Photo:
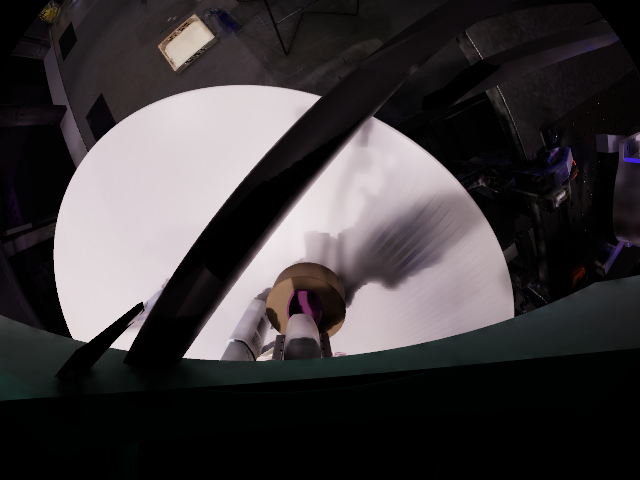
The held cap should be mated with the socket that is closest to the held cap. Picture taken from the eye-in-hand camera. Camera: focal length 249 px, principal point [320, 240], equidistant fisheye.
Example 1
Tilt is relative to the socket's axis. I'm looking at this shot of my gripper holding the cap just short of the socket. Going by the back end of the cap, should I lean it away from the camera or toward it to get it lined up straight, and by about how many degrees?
Away from the camera, 15°
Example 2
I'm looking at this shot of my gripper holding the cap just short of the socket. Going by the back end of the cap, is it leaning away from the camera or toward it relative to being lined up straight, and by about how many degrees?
Toward the camera, 15°
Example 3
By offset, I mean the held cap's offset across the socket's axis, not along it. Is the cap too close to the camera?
No.
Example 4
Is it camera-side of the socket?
No.
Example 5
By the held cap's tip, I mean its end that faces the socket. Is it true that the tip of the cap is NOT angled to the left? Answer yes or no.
no
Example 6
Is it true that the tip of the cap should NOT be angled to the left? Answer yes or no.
yes
